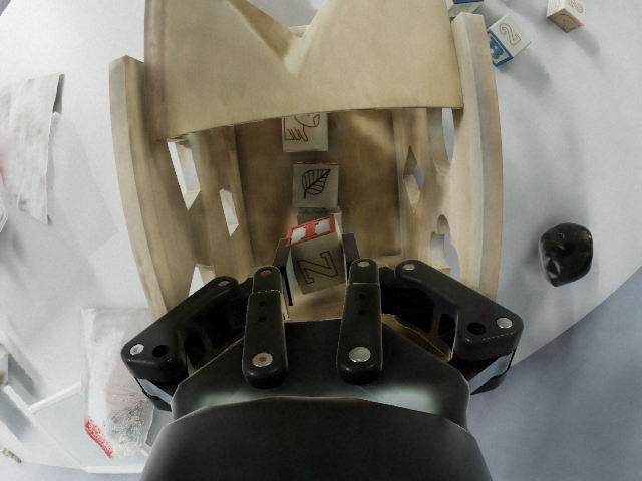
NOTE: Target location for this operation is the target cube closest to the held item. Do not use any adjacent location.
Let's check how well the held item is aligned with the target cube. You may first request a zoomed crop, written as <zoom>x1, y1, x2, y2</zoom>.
<zoom>270, 180, 380, 290</zoom>
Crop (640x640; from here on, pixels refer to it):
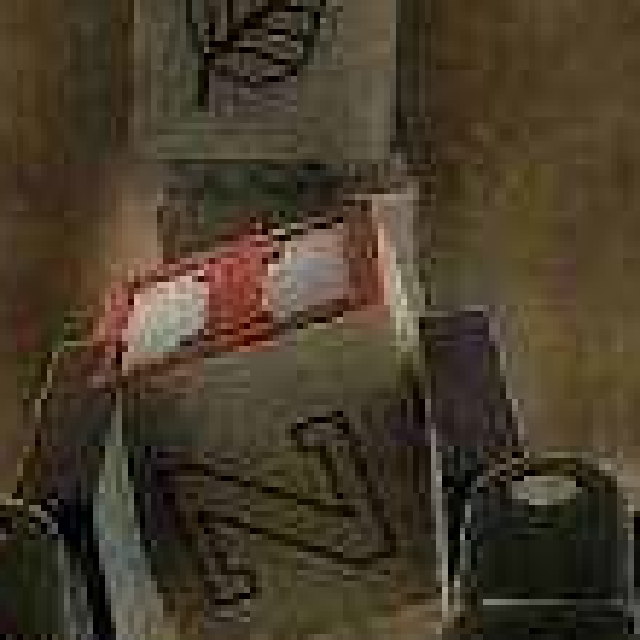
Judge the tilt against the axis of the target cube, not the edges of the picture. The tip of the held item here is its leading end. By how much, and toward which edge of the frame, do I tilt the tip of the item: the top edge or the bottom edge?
6.9° toward the bottom edge
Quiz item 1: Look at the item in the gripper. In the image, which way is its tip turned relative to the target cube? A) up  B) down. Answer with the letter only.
A
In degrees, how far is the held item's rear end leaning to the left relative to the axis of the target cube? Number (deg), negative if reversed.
-0.9
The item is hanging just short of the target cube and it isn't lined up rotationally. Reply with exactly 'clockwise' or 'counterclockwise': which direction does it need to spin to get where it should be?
clockwise
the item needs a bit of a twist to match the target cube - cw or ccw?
cw
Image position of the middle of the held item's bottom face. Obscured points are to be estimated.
(287, 369)
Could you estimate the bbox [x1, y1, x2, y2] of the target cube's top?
[154, 189, 427, 451]
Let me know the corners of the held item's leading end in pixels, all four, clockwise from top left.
(107, 282), (373, 194), (460, 453), (207, 530)
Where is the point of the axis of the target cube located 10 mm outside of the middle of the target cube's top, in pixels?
(290, 345)
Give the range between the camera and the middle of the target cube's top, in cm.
20.6 cm
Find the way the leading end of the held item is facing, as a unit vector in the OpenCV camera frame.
[0.01, -0.38, 0.92]
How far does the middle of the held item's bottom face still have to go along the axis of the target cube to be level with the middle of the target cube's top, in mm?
Unclear when looking along the axis: about 1 to 22 mm. A look from the side would help.
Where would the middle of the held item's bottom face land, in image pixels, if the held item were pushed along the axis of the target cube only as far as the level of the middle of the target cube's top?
(291, 325)
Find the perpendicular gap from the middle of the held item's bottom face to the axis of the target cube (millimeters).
0.3 mm
